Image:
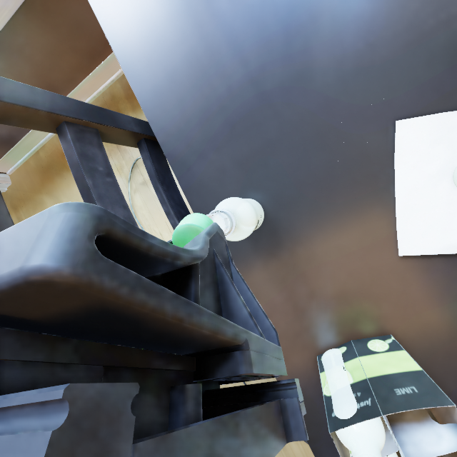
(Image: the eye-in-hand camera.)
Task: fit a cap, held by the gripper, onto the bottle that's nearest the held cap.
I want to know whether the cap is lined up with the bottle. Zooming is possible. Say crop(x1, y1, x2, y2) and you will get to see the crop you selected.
crop(170, 180, 270, 280)
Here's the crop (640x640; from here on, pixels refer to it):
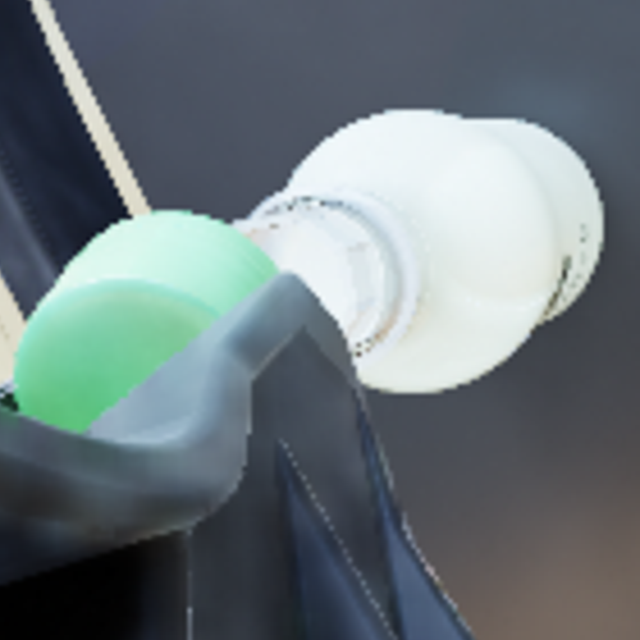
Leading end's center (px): [182, 326]
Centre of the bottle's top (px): [279, 293]
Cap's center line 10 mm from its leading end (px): [156, 367]
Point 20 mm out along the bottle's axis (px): [218, 312]
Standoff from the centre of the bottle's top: 25.2 mm
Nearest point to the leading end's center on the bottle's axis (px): [200, 318]
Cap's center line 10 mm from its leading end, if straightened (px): [141, 339]
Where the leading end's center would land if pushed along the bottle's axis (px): [264, 300]
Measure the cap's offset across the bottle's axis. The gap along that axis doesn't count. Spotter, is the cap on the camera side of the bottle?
No
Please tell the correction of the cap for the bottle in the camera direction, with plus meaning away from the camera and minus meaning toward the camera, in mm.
-2.2 mm
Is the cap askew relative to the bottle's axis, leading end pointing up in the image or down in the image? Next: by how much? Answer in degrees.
Up, 18°
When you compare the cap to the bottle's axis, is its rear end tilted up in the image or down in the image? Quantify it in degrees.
Down, 18°
